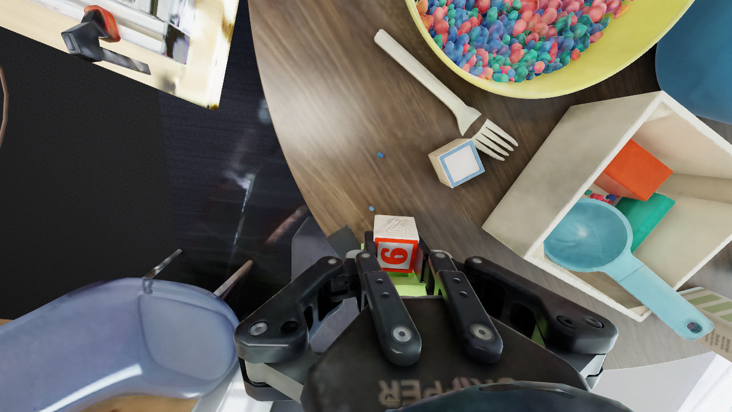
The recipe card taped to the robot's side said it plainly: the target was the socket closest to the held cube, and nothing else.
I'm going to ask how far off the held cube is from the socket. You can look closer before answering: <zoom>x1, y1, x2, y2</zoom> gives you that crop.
<zoom>340, 200, 440, 300</zoom>
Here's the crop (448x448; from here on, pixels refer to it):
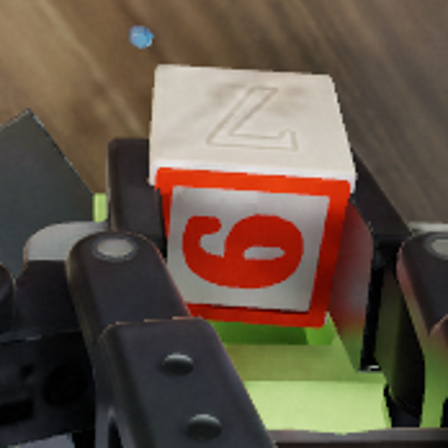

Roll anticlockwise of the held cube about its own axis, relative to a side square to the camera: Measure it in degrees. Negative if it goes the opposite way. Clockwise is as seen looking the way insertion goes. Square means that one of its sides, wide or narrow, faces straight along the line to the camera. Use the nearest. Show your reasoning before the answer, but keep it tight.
Across its leading end, its midline runs from x=141, y=256 to x=317, y=269
Square to the camera, that would run from x=142, y=249 to x=318, y=276
So it's rolled about 7° anticlockwise
Answer: 7

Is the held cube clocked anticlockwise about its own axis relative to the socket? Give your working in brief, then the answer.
Across its leading end, its midline runs from x=141, y=256 to x=317, y=269
Matched to the socket, that would run from x=141, y=260 to x=316, y=265
So it's rolled about 4° clockwise
Answer: No

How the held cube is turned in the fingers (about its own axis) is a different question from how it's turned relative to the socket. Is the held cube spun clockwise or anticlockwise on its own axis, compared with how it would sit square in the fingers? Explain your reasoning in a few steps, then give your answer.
Across its leading end, its midline runs from x=141, y=256 to x=317, y=269
Square in the fingers, that would run from x=141, y=262 to x=315, y=263
So it's rolled about 6° clockwise
Answer: Clockwise

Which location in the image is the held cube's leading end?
x=229, y=262

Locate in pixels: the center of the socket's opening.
x=228, y=275

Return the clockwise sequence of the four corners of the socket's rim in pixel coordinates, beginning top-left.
x=135, y=216, x=303, y=219, x=337, y=345, x=139, y=342

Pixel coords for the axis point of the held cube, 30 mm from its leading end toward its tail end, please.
x=246, y=116

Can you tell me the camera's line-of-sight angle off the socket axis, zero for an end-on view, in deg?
49°

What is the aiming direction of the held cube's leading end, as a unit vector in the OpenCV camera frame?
[-0.04, 0.89, 0.46]

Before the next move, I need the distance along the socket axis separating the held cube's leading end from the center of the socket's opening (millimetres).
2.3 mm

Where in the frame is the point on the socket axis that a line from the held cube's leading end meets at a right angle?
x=229, y=265

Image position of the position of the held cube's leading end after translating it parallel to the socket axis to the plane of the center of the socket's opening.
x=228, y=273
